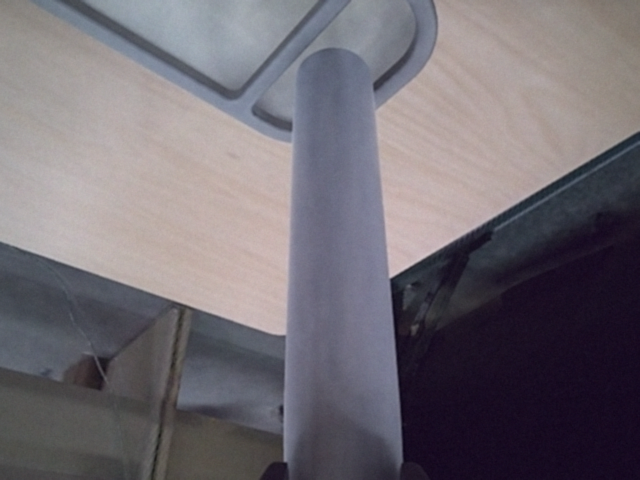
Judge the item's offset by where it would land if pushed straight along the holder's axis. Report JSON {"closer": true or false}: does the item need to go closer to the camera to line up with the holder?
{"closer": false}

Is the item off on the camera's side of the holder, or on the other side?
the camera's side

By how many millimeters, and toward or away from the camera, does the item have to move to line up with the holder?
1.9 mm away from the camera.

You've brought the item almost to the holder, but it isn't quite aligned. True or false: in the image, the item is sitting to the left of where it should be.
True

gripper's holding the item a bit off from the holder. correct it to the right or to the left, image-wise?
to the right

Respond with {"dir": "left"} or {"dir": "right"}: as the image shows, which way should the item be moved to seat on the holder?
{"dir": "right"}
